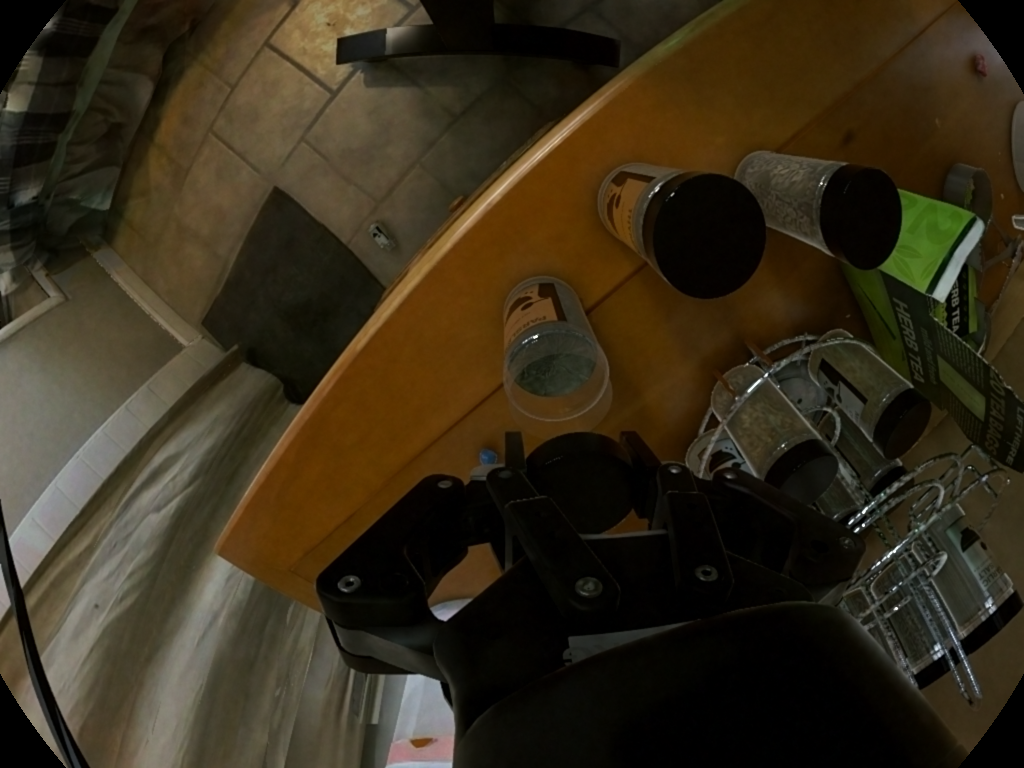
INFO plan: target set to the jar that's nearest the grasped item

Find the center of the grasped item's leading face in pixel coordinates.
[576, 478]

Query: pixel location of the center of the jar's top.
[556, 380]

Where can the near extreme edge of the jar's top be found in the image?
[546, 332]

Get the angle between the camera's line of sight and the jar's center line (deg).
32°

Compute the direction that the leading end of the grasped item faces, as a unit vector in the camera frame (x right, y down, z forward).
[0.00, -0.46, 0.89]

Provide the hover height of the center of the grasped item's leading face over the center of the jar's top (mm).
30.3 mm

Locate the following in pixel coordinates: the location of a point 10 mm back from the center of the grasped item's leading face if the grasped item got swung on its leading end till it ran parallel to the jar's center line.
[579, 497]

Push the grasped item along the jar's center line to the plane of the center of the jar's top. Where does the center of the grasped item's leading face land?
[566, 430]

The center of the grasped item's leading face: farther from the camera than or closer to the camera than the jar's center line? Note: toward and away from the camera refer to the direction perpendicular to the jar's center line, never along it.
farther

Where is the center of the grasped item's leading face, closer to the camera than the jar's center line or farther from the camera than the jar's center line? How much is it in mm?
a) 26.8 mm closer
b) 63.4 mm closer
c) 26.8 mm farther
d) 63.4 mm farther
c

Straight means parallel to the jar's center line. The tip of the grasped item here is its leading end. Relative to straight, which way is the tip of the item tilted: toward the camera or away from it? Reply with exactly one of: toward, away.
away
